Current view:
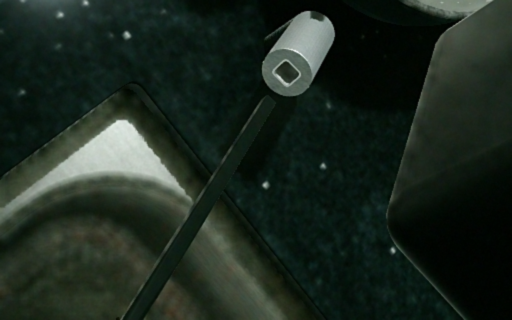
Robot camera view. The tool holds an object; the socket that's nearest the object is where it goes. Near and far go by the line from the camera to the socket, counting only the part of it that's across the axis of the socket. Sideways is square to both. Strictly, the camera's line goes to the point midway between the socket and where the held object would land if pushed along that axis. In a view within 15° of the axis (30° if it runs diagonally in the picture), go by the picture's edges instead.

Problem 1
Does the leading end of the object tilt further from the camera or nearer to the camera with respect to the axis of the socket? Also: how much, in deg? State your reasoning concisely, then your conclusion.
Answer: If it were straight, the object would be seen about 33° from end-on
It's seen about 32° from end-on
Its tail end leans 33 - 32 = 1° nearer to the camera, so its leading end points further from the camera
=> 1° further

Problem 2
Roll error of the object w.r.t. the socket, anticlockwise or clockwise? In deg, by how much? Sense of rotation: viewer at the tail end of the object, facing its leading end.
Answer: 1° clockwise

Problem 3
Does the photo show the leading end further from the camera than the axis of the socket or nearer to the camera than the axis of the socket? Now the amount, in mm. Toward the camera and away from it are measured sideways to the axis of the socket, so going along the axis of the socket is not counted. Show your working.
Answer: Leading end at [268, 101], socket at [286, 73]
Gap along the axis ≈ 23.3 mm
Pushed straight in, it lands at [282, 78]
Its miss has a component of 6.8 px further from the camera
Scale that way ≈ 1.8 px/mm
Offset = 6.8 / 1.8 = 3.8 mm
=> 3.8 mm further

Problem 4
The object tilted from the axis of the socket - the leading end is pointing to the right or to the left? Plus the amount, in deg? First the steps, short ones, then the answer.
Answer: Leading end at [268, 101]
50 mm back along its center line: [231, 160]
If it were straight, that would be at [230, 161]
The difference has a component of 0.4 px to the right
At about 2.59 px/mm, that's 0.4 / 2.59 = 0.2 mm
Its tail end leans asin(0.2 / 50) = 0° that way
=> 0°
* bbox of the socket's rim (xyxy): [272, 59, 300, 86]
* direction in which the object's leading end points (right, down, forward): [0.30, -0.54, 0.79]
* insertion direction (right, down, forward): [0.31, -0.55, 0.78]
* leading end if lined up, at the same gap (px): [272, 95]
